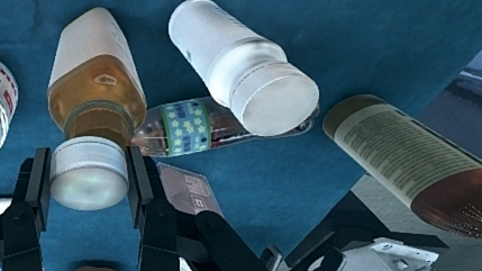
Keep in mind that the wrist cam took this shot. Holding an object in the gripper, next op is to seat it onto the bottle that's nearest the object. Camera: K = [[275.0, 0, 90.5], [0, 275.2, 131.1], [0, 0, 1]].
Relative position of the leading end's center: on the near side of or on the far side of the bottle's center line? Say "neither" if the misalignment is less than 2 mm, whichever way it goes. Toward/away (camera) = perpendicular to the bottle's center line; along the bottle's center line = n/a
Far side
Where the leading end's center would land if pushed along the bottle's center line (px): [88, 156]

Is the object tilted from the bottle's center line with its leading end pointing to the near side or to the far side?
Near side

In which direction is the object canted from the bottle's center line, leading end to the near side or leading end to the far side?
Near side
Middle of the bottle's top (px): [100, 151]
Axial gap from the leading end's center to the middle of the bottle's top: 5 mm

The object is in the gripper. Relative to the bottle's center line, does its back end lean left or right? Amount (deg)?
0°
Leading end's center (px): [88, 161]
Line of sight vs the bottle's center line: 42°
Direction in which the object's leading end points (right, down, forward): [-0.02, -0.71, 0.71]
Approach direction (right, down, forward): [-0.01, -0.61, 0.79]
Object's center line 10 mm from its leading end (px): [88, 176]
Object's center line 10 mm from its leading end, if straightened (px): [88, 175]
